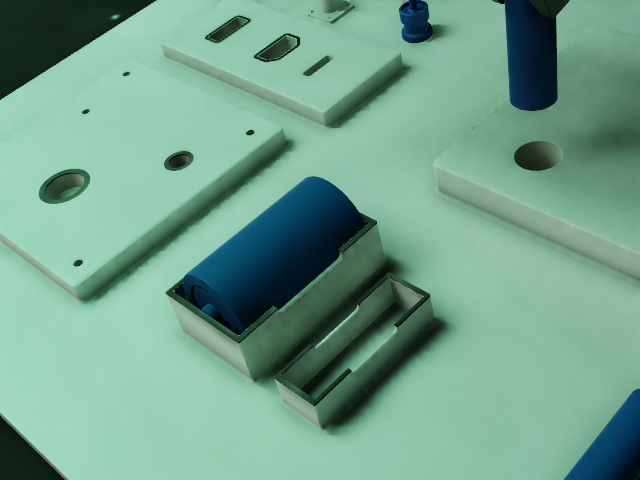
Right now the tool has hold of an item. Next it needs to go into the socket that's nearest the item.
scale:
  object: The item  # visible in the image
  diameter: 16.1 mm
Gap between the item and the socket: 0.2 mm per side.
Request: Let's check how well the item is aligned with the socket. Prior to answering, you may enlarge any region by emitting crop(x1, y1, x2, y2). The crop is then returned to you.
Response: crop(410, 0, 640, 230)
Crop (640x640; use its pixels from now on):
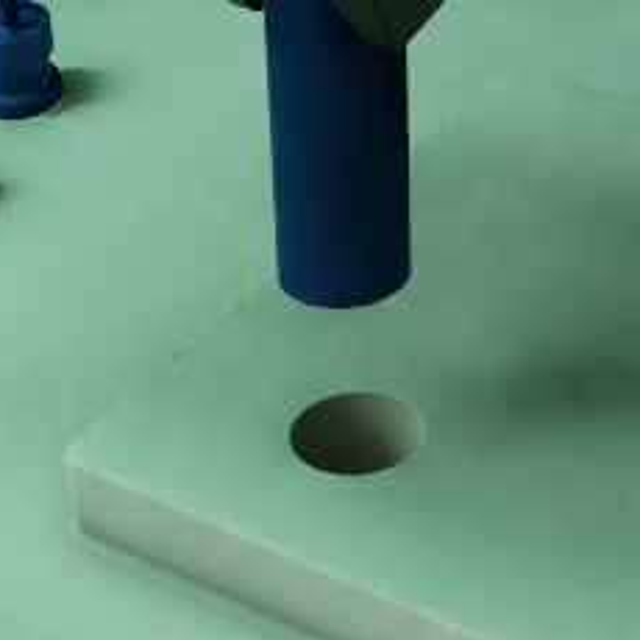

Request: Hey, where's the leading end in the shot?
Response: [343, 276]

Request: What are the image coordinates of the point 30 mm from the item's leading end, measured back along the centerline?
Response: [336, 54]

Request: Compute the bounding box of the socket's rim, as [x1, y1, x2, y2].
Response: [290, 391, 422, 474]

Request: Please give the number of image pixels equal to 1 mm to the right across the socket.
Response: 7.9

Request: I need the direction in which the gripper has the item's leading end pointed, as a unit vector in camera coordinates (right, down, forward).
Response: [0.16, 0.78, 0.61]

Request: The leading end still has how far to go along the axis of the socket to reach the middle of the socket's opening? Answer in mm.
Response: 24.8 mm

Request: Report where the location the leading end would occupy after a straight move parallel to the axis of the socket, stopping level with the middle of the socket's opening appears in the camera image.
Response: [354, 432]

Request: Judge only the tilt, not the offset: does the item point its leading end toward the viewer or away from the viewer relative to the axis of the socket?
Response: Toward

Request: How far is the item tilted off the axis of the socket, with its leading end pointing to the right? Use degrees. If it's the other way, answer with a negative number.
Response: -2

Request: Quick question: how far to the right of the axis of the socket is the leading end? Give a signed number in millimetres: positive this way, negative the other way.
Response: -0.2
